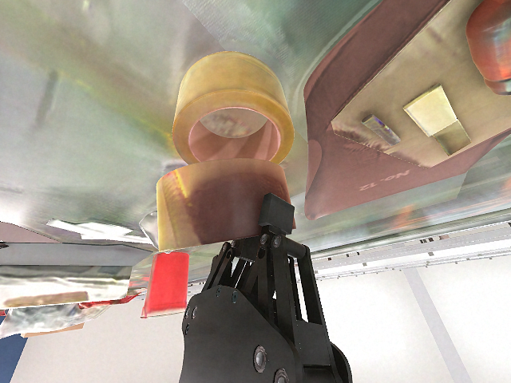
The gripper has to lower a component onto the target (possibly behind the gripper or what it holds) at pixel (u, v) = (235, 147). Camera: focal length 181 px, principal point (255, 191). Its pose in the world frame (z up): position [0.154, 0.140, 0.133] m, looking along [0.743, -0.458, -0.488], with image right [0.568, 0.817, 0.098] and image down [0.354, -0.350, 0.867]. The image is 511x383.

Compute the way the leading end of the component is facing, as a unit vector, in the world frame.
[-0.26, 0.10, -0.96]
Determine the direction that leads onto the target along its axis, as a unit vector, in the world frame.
[0.00, 0.00, -1.00]
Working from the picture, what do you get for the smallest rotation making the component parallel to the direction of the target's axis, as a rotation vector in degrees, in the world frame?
[-6, -15, 0]
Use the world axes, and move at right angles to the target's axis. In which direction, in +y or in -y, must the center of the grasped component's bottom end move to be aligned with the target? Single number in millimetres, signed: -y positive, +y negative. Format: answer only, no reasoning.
-11.2
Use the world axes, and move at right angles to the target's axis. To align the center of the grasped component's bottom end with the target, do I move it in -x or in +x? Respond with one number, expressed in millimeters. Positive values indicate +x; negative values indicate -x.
3.8
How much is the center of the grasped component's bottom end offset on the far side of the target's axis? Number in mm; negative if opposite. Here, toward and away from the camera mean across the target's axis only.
4.3
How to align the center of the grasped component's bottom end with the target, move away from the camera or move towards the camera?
Towards
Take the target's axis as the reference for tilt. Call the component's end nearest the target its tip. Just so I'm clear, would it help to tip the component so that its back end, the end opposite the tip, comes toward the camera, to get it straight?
Yes
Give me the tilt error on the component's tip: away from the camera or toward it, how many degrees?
Toward the camera, 15°
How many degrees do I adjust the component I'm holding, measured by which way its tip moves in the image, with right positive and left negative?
5°
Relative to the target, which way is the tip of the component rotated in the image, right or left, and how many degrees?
Left, 5 degrees
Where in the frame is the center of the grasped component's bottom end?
(224, 184)
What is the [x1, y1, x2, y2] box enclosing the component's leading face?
[156, 157, 283, 199]
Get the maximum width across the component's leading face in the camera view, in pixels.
128 px
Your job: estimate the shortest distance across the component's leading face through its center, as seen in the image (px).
39 px
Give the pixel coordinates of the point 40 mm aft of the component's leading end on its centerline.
(231, 233)
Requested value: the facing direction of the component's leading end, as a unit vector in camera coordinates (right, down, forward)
[-0.16, -0.96, 0.23]
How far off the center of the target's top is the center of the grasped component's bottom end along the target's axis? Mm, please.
37.0 mm
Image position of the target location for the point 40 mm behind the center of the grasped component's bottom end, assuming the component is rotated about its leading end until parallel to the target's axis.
(225, 231)
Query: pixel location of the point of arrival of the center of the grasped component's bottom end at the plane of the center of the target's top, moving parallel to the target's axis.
(224, 150)
